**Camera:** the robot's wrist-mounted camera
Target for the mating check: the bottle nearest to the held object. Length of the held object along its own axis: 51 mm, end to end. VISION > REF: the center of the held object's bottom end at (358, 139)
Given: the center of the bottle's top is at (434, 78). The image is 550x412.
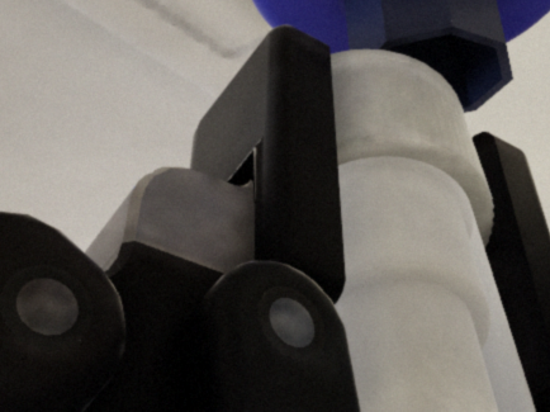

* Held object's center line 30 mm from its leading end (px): (392, 322)
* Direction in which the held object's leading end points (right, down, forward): [-0.10, -0.53, 0.84]
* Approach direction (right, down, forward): [-0.08, -0.80, 0.59]
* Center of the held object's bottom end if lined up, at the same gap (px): (443, 133)
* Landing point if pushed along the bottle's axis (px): (352, 84)

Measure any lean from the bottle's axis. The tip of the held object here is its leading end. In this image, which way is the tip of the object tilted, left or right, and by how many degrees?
Left, 4 degrees

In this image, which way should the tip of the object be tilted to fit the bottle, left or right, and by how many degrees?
Right, 4 degrees

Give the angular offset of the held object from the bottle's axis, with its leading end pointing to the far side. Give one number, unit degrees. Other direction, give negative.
21

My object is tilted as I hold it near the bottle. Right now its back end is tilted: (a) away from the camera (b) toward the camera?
b
